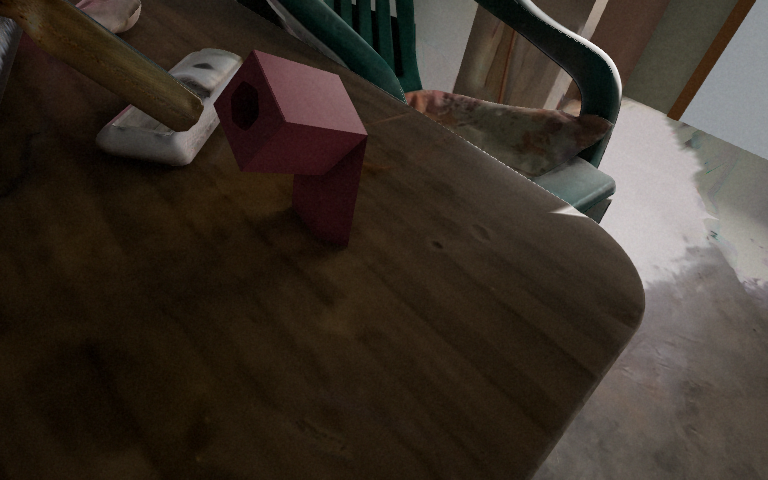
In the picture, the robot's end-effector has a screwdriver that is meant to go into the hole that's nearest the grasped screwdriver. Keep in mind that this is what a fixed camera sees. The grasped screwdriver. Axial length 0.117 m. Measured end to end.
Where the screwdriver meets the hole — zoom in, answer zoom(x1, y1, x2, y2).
zoom(0, 0, 340, 340)
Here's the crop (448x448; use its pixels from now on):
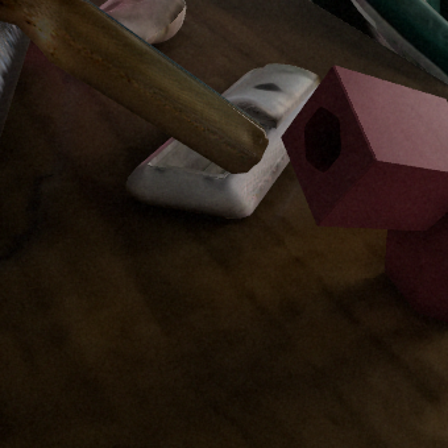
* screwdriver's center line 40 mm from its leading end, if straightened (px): [36, 124]
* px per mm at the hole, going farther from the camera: 2.5
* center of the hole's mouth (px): [322, 139]
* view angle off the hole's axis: 55°
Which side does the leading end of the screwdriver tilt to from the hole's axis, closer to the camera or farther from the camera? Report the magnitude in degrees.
closer, 9°
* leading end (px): [256, 155]
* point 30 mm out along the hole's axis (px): [198, 117]
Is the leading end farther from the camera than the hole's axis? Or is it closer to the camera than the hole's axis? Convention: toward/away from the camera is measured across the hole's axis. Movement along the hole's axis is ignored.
closer
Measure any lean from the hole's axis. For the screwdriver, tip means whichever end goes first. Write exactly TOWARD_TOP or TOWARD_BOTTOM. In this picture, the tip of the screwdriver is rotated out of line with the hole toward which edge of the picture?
TOWARD_BOTTOM
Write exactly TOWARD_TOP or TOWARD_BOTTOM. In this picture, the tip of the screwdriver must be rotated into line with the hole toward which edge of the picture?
TOWARD_TOP
